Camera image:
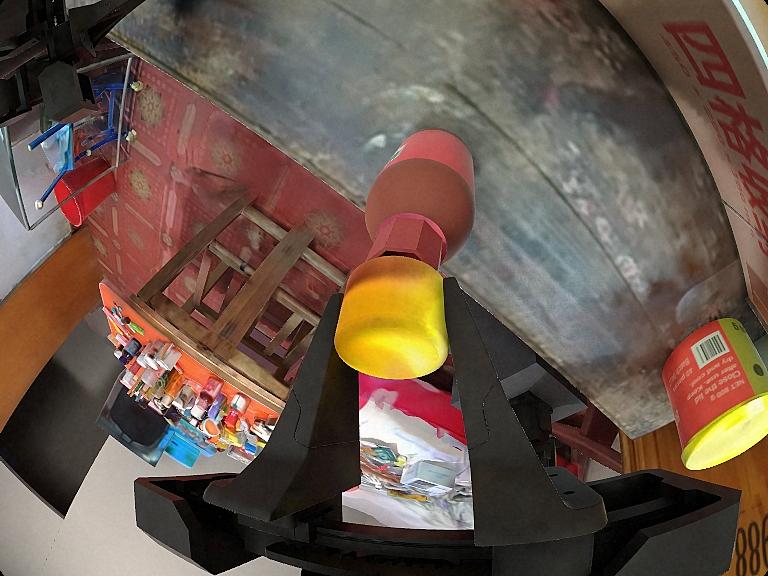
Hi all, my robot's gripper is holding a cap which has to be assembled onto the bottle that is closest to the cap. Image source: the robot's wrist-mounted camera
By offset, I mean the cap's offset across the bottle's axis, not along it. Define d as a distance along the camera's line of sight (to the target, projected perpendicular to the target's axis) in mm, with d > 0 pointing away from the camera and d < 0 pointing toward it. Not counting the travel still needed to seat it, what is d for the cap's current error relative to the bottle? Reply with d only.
-2.6
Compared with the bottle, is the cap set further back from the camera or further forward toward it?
Further forward
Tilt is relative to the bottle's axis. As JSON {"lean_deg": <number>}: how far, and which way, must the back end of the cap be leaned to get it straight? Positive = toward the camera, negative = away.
{"lean_deg": 6.2}
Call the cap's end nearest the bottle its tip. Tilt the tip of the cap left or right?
Right
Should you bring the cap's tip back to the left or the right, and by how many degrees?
The right, 8.5°
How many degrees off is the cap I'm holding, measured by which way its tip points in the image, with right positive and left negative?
-8.5°
